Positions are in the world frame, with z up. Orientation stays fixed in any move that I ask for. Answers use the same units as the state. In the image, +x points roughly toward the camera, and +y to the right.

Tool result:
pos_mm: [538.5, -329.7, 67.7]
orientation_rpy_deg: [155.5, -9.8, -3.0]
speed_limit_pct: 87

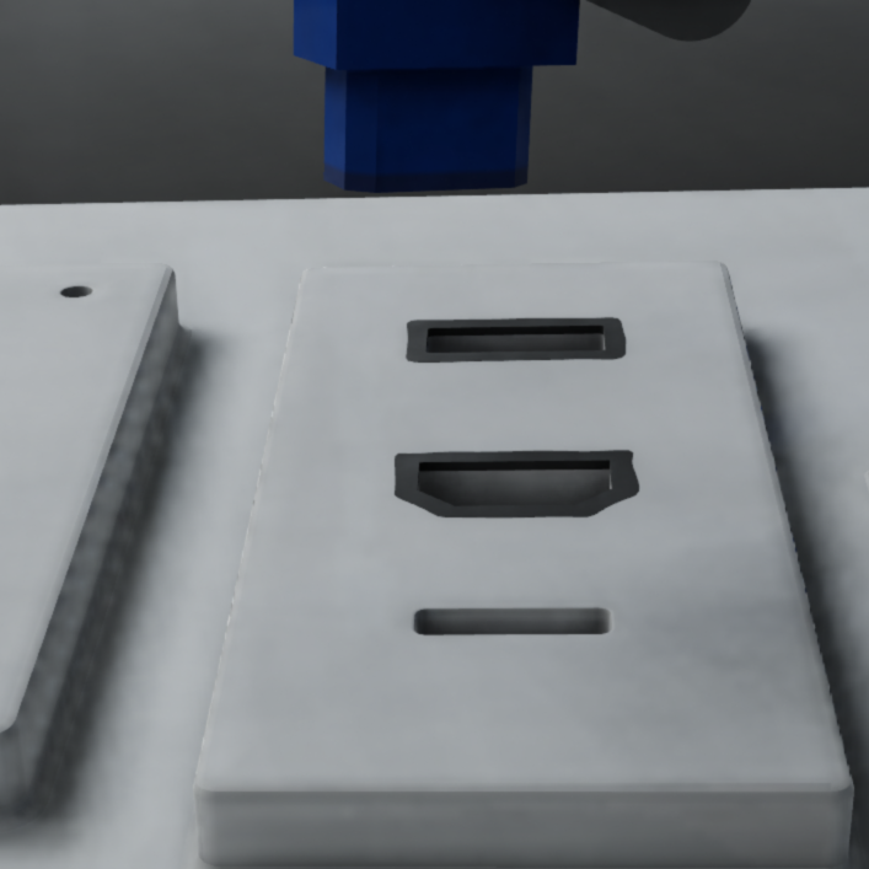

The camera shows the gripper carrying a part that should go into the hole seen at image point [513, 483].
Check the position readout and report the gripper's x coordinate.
538.5 mm
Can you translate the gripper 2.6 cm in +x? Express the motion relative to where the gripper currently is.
[26.0, 0.0, 0.0]
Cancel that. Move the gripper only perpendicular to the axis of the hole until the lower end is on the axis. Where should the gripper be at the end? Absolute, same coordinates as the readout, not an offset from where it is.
[531.4, -322.1, 67.7]
